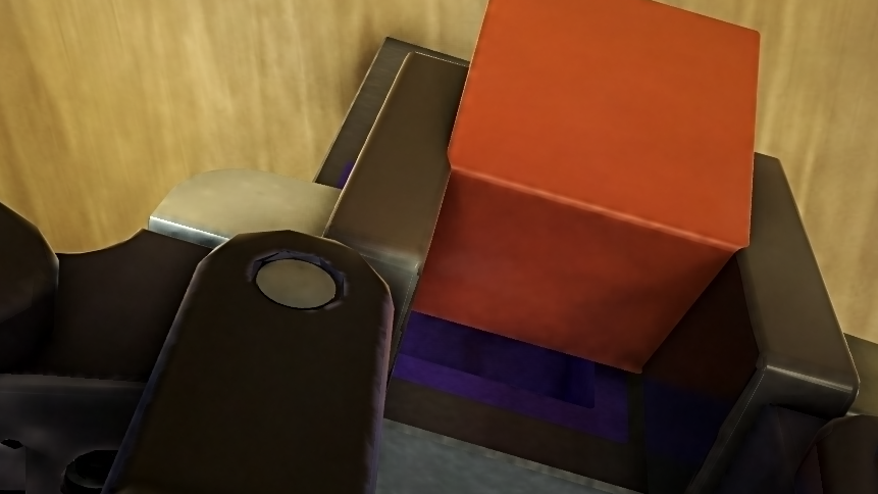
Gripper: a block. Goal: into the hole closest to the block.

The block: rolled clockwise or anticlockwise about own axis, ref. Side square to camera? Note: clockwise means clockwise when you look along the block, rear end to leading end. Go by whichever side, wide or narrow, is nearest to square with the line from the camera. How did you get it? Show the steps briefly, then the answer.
Across its leading end, its midline runs from [428, 208] to [653, 272]
Square to the camera, that would run from [437, 188] to [648, 294]
So it's rolled about 13° anticlockwise
Final answer: anticlockwise
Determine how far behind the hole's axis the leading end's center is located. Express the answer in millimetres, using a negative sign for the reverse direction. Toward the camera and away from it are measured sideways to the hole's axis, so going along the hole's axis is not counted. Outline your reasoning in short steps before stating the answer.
Leading end at [541, 240], hole at [469, 283]
Gap along the axis ≈ 8.9 mm
Pushed straight in, it lands at [517, 302]
Its miss has a component of 1.2 px toward the viewer
Scale that way ≈ 5.11 px/mm
Offset = 1.2 / 5.11 = 0.2 mm
Final answer: -0.2
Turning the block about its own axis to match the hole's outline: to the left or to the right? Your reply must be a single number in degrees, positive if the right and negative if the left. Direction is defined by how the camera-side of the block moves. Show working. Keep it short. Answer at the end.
Across its leading end, its midline runs from [428, 208] to [653, 272]
Matched to the hole, that would run from [428, 208] to [653, 273]
So it's rolled about 0°
Final answer: 0
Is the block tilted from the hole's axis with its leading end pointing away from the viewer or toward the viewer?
away
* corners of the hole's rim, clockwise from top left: [369, 182], [594, 249], [594, 410], [311, 327]
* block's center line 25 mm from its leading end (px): [616, 92]
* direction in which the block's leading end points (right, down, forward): [-0.16, 0.50, 0.85]
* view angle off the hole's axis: 54°
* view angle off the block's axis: 35°
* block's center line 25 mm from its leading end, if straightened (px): [624, 29]
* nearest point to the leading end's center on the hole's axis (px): [491, 221]
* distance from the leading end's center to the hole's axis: 5.8 mm
